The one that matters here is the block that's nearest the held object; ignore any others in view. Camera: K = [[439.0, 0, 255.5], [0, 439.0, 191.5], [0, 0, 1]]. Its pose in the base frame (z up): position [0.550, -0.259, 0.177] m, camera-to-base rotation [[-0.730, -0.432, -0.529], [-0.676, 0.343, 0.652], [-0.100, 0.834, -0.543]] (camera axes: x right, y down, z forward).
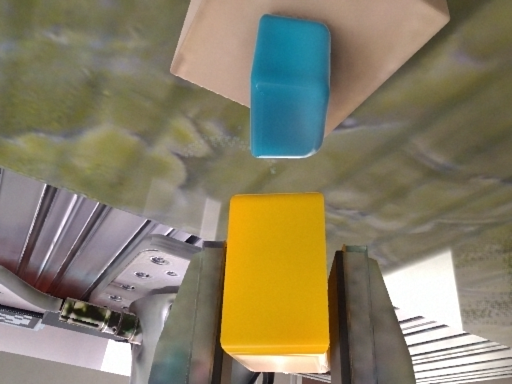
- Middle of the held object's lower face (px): [282, 222]
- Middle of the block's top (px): [287, 129]
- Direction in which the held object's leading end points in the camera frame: [0.04, -0.89, 0.46]
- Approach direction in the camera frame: [0.10, -0.83, 0.54]
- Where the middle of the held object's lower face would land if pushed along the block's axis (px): [289, 133]
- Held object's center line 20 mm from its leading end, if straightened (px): [275, 305]
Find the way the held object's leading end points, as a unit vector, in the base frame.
[0.11, -0.03, -0.99]
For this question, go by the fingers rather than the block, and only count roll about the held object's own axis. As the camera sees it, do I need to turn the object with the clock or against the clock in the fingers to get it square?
with
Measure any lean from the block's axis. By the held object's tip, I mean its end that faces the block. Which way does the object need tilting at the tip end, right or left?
Right
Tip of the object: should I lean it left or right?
Right.
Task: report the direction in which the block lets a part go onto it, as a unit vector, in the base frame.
[0.00, 0.00, -1.00]
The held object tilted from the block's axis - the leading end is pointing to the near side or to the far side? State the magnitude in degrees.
Near side, 6°
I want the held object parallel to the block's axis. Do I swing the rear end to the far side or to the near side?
Near side
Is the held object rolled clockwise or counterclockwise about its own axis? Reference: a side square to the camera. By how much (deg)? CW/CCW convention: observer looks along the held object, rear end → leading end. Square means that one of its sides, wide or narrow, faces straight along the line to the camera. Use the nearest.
Counterclockwise, 6°
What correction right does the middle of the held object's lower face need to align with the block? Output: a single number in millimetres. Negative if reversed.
-1
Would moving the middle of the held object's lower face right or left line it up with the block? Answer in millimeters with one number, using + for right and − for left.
-1
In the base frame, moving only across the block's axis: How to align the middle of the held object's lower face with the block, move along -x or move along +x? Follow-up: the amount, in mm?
+x, 1 mm
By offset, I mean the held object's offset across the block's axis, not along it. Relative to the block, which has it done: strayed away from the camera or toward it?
away
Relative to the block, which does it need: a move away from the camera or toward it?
toward
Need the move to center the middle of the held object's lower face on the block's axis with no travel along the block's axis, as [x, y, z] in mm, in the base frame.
[1.5, -0.8, 0.0]
